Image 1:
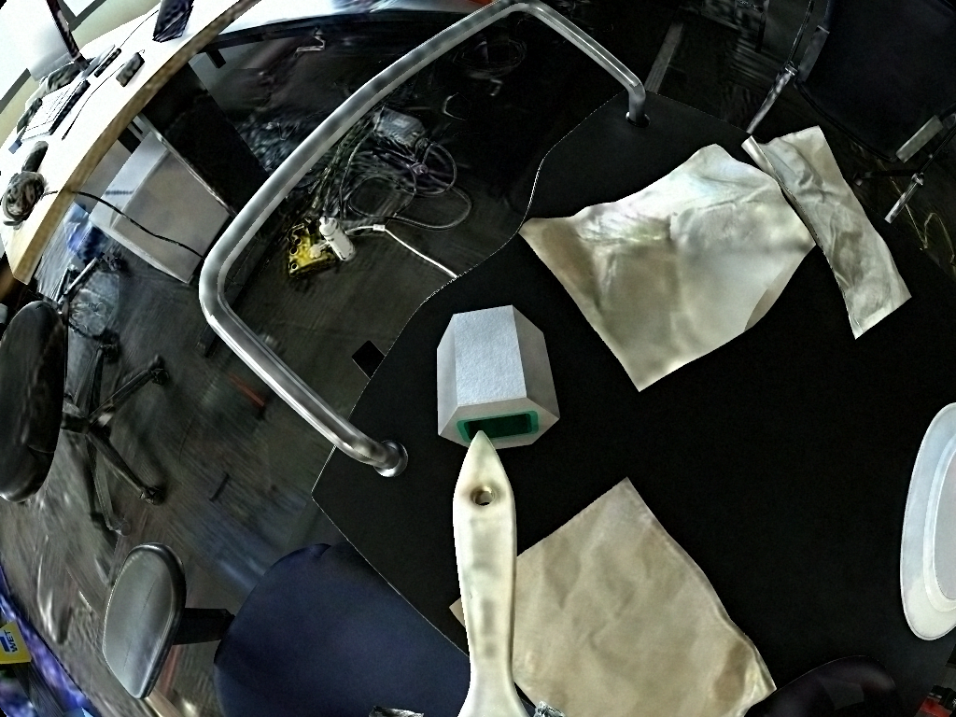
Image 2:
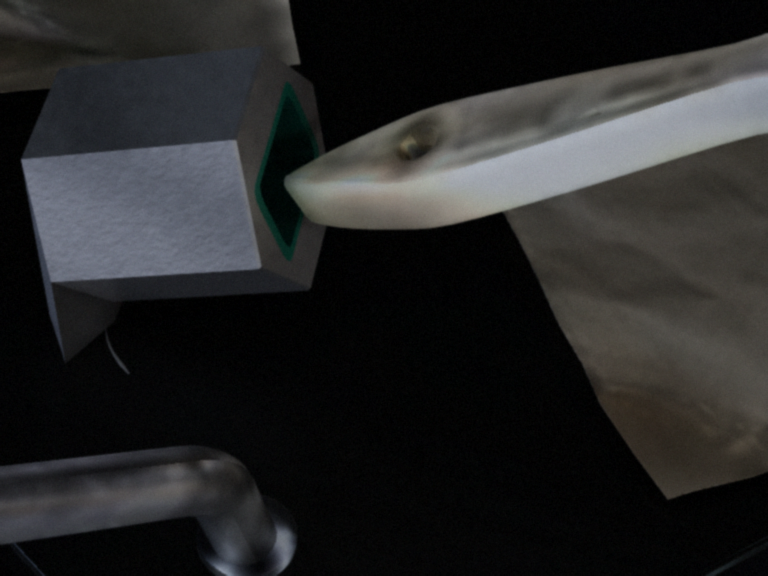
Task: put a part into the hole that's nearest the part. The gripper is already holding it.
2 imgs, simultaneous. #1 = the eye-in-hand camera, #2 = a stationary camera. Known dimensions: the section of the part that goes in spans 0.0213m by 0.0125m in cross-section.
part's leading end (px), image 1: [481, 438]
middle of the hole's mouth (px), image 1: [498, 427]
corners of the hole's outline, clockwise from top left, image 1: [462, 422], [530, 412], [532, 432], [470, 440]
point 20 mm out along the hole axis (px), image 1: [503, 475]
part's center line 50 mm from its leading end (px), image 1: [488, 557]
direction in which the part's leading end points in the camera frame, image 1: [-0.04, -0.66, 0.75]
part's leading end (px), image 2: [297, 200]
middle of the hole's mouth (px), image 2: [288, 171]
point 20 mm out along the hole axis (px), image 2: [386, 162]
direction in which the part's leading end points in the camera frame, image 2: [-0.86, 0.19, 0.47]
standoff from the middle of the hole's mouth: 3.2 mm
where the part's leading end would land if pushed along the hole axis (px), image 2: [282, 201]
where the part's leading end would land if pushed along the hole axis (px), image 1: [481, 431]

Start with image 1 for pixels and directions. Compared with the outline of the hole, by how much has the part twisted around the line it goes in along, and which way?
Clockwise, 3°.

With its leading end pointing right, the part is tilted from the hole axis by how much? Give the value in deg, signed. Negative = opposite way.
1

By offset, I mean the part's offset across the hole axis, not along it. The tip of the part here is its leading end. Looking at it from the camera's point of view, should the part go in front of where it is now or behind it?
front

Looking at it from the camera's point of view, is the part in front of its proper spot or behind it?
behind

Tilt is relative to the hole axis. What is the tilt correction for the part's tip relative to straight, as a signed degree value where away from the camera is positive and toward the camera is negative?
-12°

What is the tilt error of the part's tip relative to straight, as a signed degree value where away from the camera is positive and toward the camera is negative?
+12°

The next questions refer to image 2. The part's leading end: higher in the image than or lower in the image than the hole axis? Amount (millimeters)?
lower, 5.8 mm

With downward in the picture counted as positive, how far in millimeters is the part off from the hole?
+5.8 mm
